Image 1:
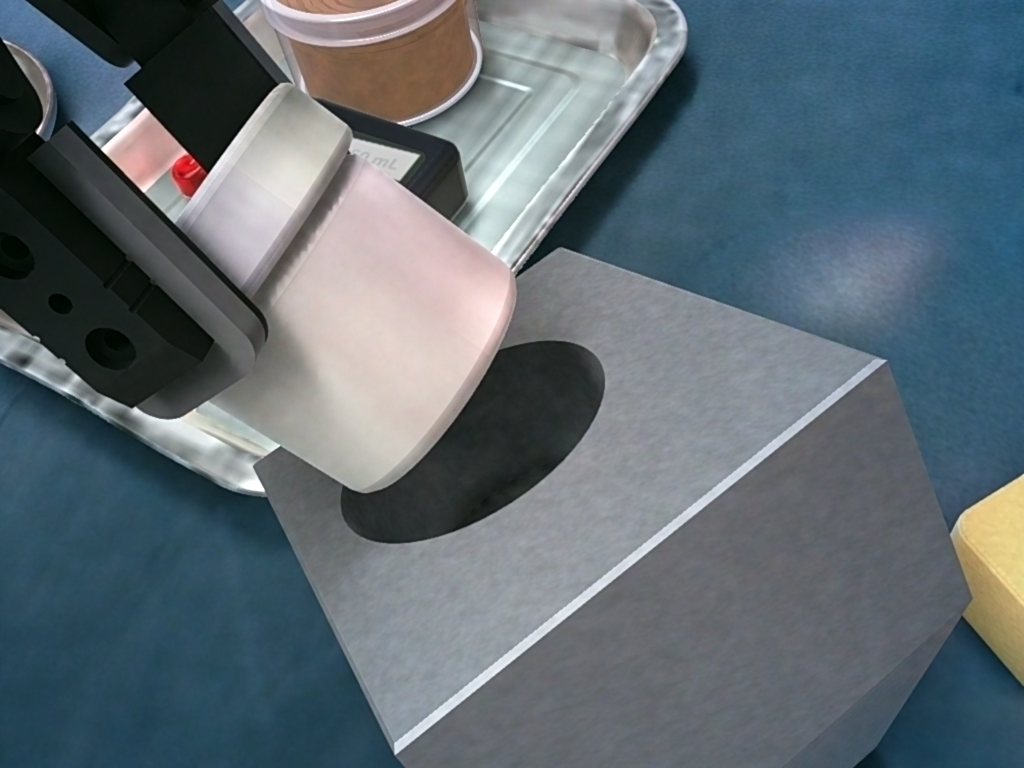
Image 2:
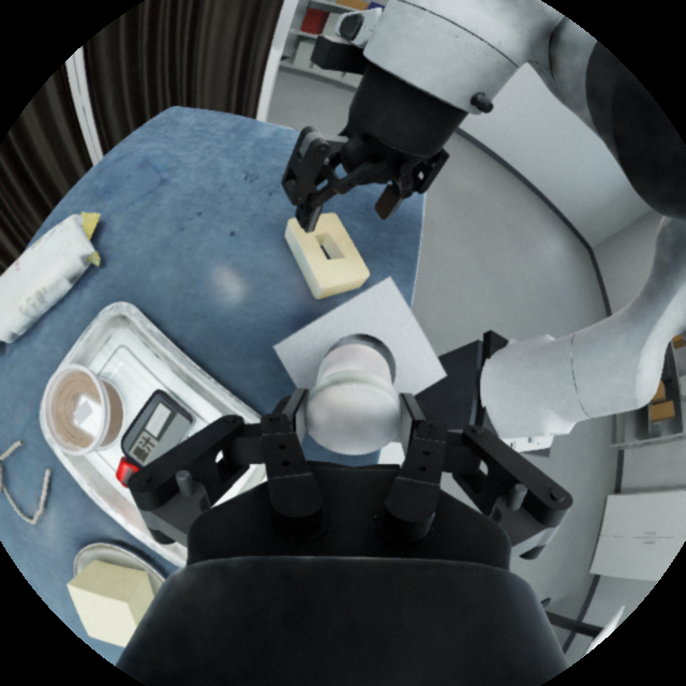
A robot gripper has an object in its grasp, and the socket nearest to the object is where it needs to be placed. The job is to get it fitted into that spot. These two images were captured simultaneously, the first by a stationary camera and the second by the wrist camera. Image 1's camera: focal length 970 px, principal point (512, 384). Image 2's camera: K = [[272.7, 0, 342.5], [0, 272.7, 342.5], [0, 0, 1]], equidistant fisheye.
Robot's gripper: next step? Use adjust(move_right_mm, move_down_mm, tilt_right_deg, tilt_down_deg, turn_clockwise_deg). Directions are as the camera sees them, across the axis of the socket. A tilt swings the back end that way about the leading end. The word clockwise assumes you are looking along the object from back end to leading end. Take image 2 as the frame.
adjust(2.9, -0.8, -1, -24, 0)
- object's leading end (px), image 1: (438, 382)
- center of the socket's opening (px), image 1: (468, 433)
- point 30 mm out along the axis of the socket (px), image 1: (381, 297)
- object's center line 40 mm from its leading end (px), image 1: (241, 248)
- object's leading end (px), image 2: (354, 374)
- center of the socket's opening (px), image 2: (358, 370)
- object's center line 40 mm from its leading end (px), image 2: (353, 412)
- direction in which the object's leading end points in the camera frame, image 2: [0.05, -0.44, 0.90]
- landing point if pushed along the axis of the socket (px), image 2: (354, 371)
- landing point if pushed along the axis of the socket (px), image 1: (466, 425)
